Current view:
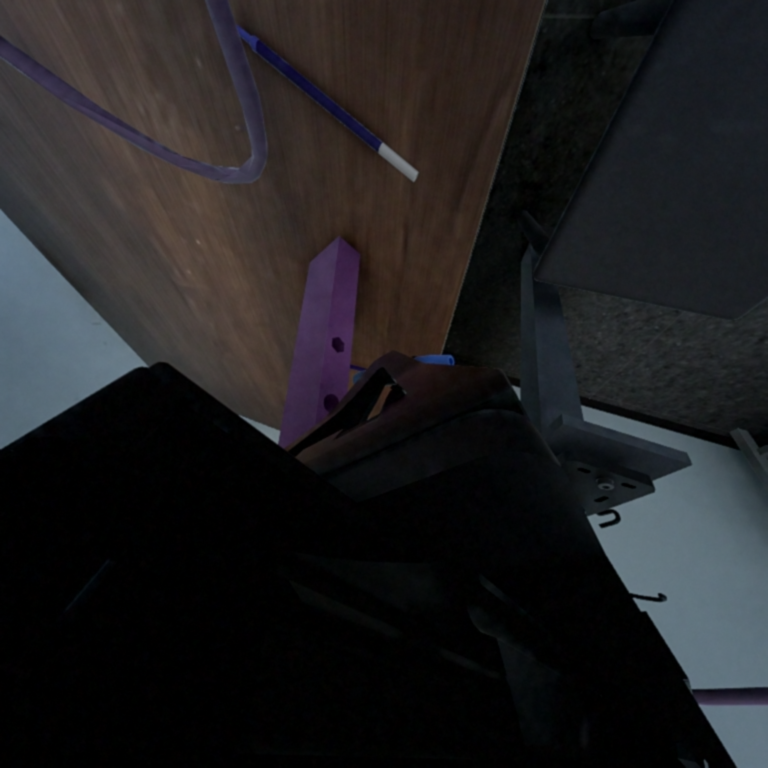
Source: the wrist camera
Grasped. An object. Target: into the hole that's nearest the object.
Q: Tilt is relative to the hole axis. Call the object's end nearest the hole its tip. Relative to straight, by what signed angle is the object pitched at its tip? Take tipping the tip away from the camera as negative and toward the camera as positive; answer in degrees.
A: -6.2°
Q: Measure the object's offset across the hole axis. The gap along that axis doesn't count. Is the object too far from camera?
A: No
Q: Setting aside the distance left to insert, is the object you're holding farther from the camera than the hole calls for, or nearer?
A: Nearer
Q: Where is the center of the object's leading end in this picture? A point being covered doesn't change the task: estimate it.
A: (359, 380)
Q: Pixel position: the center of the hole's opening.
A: (331, 403)
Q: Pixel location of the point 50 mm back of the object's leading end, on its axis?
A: (441, 363)
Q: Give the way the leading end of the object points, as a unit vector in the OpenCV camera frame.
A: [-0.69, 0.12, 0.71]
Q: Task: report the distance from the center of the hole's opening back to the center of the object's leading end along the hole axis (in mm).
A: 30 mm
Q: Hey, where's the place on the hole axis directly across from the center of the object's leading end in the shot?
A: (367, 394)
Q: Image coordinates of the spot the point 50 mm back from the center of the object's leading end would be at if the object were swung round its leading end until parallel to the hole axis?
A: (446, 353)
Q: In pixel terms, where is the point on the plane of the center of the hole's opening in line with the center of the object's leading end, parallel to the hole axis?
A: (324, 391)
